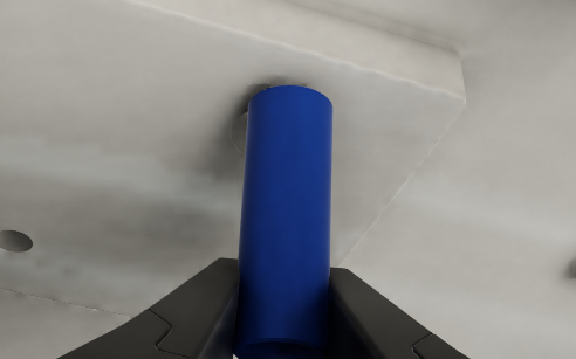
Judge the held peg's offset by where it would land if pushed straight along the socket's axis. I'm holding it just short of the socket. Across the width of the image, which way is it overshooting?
To the right.
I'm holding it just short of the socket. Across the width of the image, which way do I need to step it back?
To the left.
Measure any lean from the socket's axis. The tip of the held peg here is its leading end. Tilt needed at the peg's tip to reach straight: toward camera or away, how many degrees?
Away, 11°
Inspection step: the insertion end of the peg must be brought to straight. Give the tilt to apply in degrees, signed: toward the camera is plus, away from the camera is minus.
-11°
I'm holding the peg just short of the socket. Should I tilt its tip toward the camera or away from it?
Away from the camera.
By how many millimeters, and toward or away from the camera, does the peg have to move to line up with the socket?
10.9 mm away from the camera.
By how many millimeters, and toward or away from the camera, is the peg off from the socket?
10.9 mm toward the camera.
